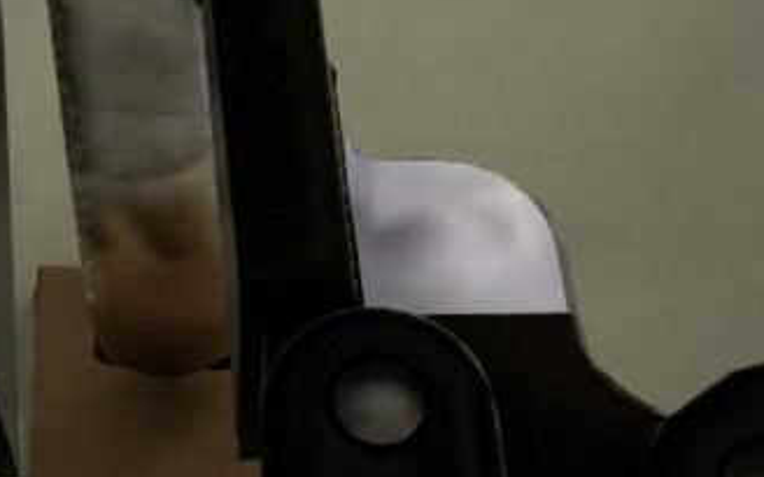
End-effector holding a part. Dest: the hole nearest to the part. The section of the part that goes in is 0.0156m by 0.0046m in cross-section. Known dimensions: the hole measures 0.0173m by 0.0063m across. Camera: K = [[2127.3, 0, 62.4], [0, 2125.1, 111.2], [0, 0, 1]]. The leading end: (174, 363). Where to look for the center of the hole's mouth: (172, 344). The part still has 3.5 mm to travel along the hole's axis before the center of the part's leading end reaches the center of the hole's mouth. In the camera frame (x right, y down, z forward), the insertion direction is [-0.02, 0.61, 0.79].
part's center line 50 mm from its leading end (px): (150, 186)
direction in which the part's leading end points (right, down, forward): [0.09, 0.42, 0.91]
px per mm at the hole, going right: 9.0
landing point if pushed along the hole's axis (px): (172, 379)
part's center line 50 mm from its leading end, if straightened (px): (206, 74)
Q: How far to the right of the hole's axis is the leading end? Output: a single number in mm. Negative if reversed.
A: 1
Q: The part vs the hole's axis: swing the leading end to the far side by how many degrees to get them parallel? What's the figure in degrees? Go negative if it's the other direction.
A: -14
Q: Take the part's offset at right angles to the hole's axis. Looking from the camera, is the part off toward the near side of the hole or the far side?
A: Near side
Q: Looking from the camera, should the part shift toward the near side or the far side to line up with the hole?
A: Far side
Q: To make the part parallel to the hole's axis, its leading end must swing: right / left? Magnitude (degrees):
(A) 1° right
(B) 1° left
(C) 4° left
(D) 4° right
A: C
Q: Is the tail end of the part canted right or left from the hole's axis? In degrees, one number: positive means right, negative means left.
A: -4
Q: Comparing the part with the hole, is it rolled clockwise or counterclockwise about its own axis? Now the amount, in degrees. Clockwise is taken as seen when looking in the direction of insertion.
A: counterclockwise, 5°
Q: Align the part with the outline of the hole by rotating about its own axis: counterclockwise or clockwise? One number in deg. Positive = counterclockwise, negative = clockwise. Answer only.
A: -5
